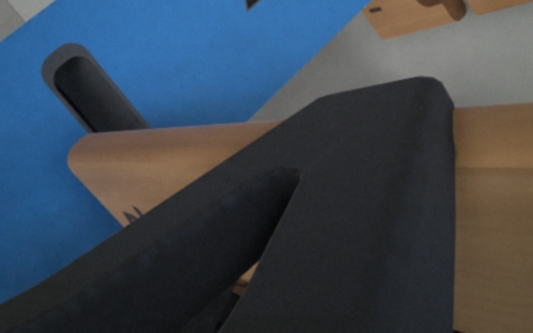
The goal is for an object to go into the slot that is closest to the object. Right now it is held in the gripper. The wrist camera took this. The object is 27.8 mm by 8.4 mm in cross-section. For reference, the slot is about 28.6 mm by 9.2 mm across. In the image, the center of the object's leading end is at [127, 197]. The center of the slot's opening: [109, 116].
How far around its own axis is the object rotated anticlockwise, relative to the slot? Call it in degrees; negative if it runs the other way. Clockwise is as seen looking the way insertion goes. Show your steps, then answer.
Across its leading end, its midline runs from [111, 214] to [142, 180]
Matched to the slot, that would run from [111, 213] to [142, 181]
So it's rolled about 2° anticlockwise
Final answer: 2

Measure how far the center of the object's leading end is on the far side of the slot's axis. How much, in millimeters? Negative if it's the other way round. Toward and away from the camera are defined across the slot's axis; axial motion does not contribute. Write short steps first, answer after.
Leading end at [127, 197], slot at [109, 116]
Gap along the axis ≈ 19.4 mm
Pushed straight in, it lands at [96, 190]
Its miss has a component of 6.5 px nearer to the camera
Scale that way ≈ 4.74 px/mm
Offset = 6.5 / 4.74 = 1.4 mm
Final answer: -1.4

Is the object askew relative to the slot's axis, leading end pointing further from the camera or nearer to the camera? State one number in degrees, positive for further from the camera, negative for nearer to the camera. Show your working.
If it were straight, the object would be seen about 19° from end-on
It's seen about 26° from end-on
Its tail end leans 26 - 19 = 7° further from the camera, so its leading end points nearer to the camera
Final answer: -7

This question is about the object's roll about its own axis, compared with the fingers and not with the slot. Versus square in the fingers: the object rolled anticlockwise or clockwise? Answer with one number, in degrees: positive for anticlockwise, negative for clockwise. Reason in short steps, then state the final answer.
Across its leading end, its midline runs from [111, 214] to [142, 180]
Square in the fingers, that would run from [111, 213] to [142, 181]
So it's rolled about 1° anticlockwise
Final answer: 1

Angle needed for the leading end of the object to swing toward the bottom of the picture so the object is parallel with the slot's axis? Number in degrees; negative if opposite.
-2

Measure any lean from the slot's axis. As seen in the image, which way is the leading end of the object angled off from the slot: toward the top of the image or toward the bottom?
bottom
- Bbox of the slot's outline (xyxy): [53, 57, 160, 174]
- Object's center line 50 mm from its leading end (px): [302, 215]
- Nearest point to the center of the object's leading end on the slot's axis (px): [140, 114]
